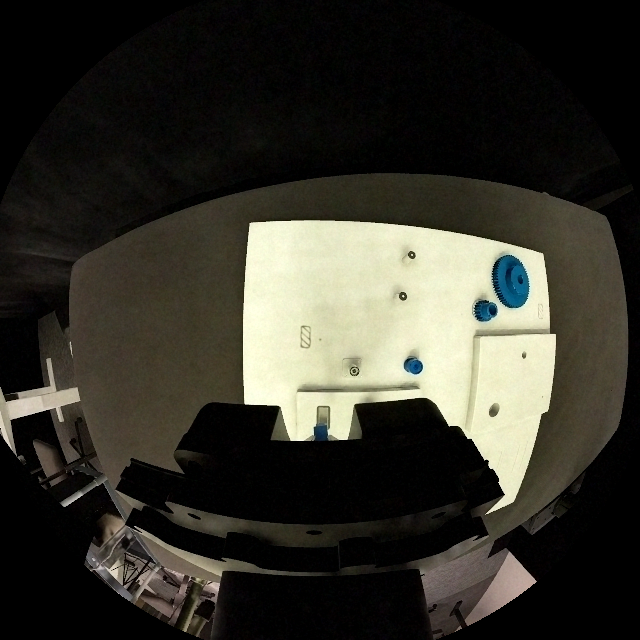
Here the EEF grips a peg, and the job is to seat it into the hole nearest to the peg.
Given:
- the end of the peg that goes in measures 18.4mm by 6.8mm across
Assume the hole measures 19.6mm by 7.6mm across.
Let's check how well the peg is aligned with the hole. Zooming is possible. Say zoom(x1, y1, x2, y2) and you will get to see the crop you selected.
zoom(260, 380, 360, 480)
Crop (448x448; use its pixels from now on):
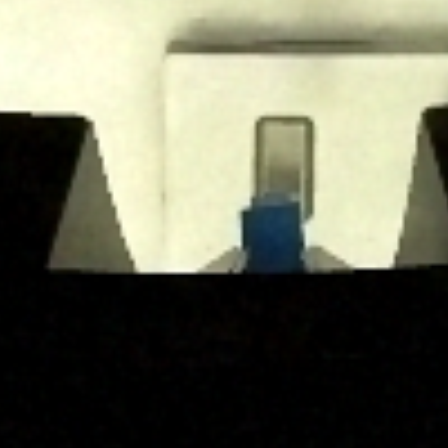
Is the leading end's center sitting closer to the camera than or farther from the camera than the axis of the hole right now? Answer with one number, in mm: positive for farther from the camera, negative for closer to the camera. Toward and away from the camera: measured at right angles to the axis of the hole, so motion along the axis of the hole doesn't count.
-0.2
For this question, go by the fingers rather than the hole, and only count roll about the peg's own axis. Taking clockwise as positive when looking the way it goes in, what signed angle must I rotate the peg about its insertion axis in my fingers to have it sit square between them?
6°
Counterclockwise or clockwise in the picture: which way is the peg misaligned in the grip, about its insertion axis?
counterclockwise
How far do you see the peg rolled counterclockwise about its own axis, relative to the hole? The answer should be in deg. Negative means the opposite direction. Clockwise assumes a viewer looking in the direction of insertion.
8
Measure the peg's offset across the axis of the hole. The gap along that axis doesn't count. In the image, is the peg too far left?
Yes
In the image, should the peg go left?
No
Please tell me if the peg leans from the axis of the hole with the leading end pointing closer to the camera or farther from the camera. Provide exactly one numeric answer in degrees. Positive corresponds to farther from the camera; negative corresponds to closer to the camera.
4
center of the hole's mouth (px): (284, 170)
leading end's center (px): (276, 242)
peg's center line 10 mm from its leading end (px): (277, 264)
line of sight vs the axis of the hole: 22°
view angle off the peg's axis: 22°
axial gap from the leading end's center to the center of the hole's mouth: 34.5 mm
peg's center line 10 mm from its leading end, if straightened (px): (276, 267)
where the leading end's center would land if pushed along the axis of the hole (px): (275, 169)
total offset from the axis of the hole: 1.7 mm
